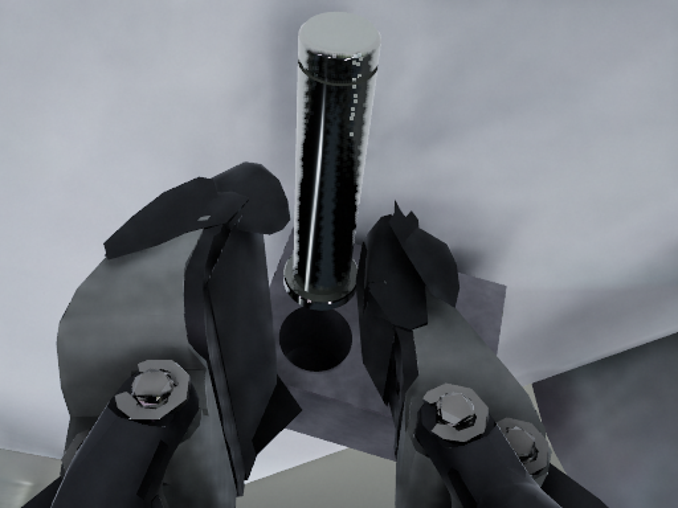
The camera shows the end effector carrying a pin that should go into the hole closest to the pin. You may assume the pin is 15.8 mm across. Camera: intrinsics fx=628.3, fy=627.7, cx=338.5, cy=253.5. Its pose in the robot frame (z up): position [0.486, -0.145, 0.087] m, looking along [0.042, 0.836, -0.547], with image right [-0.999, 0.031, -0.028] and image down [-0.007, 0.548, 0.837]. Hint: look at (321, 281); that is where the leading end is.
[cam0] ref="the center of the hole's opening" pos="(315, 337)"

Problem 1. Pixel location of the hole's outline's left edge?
(279, 332)
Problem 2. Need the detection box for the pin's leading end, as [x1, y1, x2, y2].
[283, 252, 358, 311]
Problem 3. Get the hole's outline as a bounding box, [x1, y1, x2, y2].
[279, 305, 352, 371]
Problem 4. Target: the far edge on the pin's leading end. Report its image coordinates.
(324, 252)
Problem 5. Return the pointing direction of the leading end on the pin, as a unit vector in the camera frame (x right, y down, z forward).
[-0.07, 0.64, 0.77]
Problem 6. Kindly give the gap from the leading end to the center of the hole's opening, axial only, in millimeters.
27.4 mm
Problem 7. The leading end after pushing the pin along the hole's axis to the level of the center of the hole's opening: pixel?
(313, 336)
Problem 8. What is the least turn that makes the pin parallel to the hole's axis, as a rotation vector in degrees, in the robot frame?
[-7, 1, -1]
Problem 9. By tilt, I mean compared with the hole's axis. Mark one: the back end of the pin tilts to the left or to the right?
left
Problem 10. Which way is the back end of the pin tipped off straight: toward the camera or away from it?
The back end is tipped away from the camera.
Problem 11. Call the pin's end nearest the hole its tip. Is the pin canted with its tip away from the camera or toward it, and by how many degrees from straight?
Tip toward the camera, 7°
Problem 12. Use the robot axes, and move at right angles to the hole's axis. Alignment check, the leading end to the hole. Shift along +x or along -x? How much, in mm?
-x, 0.5 mm
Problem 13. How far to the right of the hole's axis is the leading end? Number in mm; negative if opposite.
-0.5
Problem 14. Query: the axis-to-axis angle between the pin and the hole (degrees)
7°
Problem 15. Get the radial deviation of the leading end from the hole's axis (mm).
0.5 mm
